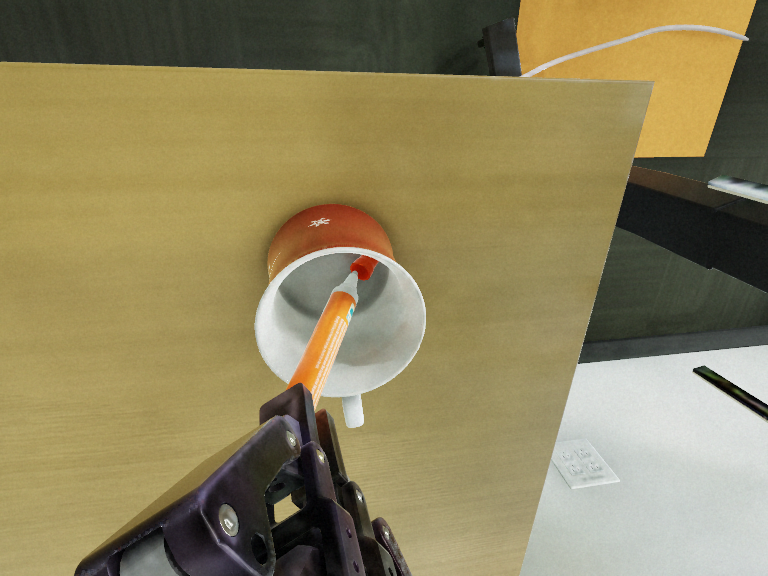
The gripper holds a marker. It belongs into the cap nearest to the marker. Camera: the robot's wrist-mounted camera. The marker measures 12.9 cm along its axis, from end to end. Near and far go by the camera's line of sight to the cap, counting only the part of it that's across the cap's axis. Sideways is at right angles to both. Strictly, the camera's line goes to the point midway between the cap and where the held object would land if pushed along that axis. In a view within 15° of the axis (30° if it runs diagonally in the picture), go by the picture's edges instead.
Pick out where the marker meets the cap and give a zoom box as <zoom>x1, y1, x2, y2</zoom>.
<zoom>300, 220, 400, 320</zoom>
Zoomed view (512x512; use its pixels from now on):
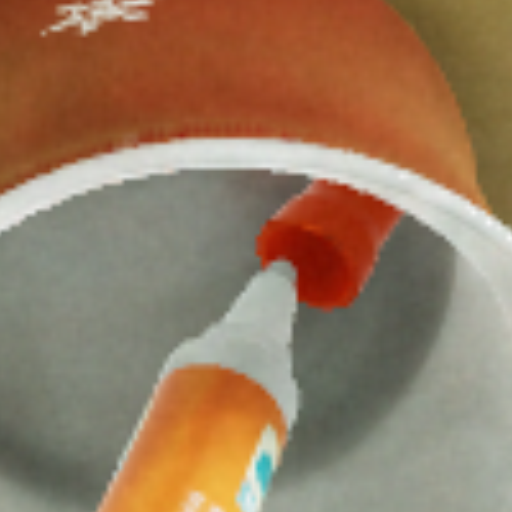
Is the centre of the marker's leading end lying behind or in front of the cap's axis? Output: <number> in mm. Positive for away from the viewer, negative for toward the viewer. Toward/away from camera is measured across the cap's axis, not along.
-2.7
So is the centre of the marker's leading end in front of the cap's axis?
yes
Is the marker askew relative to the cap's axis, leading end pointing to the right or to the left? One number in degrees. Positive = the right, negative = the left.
-9
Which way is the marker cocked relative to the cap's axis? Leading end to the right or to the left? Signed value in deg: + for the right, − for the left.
-9
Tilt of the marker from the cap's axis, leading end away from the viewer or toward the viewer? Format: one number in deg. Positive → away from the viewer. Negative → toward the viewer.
12
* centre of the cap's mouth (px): [308, 265]
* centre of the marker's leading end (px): [284, 268]
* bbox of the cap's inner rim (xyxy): [265, 226, 351, 303]
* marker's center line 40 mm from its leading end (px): [195, 473]
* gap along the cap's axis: 5.0 mm
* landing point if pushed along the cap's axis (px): [302, 244]
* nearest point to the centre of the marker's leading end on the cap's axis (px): [289, 288]
